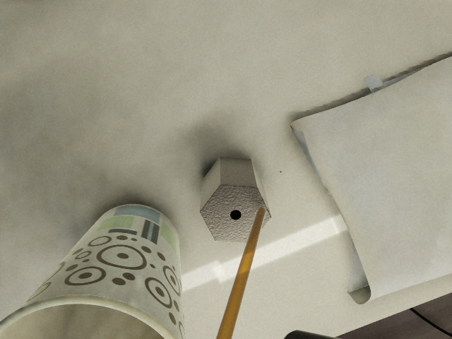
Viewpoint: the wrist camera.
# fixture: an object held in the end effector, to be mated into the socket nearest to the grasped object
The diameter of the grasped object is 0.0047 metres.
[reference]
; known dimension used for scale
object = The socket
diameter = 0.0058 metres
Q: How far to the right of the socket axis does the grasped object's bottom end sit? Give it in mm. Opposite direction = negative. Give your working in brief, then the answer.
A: Leading end at (261, 211), socket at (235, 214)
Gap along the axis ≈ 3.9 mm
Pushed straight in, it lands at (260, 207)
Its miss has a component of 25.9 px to the right
Scale that way ≈ 1.92 px/mm
Offset = 25.9 / 1.92 = 13.5 mm
Answer: 13.5
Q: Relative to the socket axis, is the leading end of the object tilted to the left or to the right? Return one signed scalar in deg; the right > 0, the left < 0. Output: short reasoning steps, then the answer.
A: Leading end at (261, 211)
50 mm back along its center line: (246, 262)
If it were straight, that would be at (273, 264)
The difference has a component of 26.0 px to the left
At about 2.46 px/mm, that's 26.0 / 2.46 = 10.6 mm
Its rear end leans asin(10.6 / 50) = 12° that way, so its leading end points to the right
Answer: 12
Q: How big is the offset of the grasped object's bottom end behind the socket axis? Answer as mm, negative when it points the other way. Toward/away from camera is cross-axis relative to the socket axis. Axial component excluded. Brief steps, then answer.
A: Leading end at (261, 211), socket at (235, 214)
Gap along the axis ≈ 3.9 mm
Pushed straight in, it lands at (260, 207)
Its miss has a component of 3.4 px toward the viewer
Scale that way ≈ 1.73 px/mm
Offset = 3.4 / 1.73 = 2.0 mm
Answer: -2.0
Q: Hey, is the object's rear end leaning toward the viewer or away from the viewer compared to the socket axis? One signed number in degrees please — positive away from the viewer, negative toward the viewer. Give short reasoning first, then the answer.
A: Leading end at (261, 211)
50 mm back along its center line: (246, 262)
If it were straight, that would be at (273, 264)
The difference has a component of 4.2 px toward the viewer
At about 2.12 px/mm, that's 4.2 / 2.12 = 2.0 mm
Its rear end leans asin(2.0 / 50) = 2° that way, so its leading end points away from the viewer
Answer: -2
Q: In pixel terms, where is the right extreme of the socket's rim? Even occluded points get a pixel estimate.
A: (241, 214)
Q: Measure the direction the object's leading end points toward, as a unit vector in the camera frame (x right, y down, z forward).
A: [0.20, -0.33, 0.92]
